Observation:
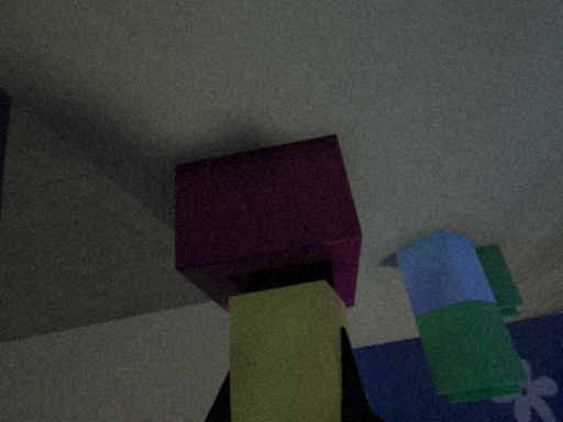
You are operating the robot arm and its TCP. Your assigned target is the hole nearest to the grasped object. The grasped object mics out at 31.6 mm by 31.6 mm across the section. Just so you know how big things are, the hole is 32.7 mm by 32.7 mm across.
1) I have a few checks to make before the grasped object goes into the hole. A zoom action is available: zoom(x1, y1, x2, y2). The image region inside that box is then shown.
zoom(140, 172, 390, 422)
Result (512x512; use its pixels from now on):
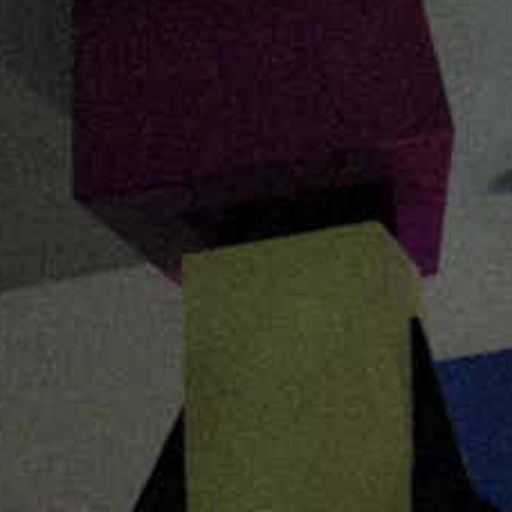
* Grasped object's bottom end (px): (309, 261)
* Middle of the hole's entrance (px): (299, 226)
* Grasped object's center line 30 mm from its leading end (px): (327, 462)
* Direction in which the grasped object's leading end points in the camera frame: [-0.08, -0.88, 0.48]
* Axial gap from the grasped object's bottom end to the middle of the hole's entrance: 5.5 mm
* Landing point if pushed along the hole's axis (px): (304, 229)
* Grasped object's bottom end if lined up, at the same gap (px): (303, 258)

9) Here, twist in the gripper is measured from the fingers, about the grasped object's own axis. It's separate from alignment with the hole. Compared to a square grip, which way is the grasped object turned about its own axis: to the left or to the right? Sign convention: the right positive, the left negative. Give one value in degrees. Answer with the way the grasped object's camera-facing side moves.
0

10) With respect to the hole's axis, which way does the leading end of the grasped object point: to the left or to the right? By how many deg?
Right, 3°

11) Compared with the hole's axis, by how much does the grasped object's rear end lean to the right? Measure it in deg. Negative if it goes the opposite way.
-3

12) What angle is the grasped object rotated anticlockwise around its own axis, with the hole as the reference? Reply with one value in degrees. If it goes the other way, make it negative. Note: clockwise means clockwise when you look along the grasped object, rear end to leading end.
11

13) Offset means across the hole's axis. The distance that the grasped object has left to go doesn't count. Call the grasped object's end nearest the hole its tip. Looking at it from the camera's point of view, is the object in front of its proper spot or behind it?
behind

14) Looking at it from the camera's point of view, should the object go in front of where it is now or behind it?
front

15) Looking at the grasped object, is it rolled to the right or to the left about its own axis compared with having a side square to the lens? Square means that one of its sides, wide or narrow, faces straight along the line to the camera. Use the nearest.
Left
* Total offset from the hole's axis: 2.5 mm
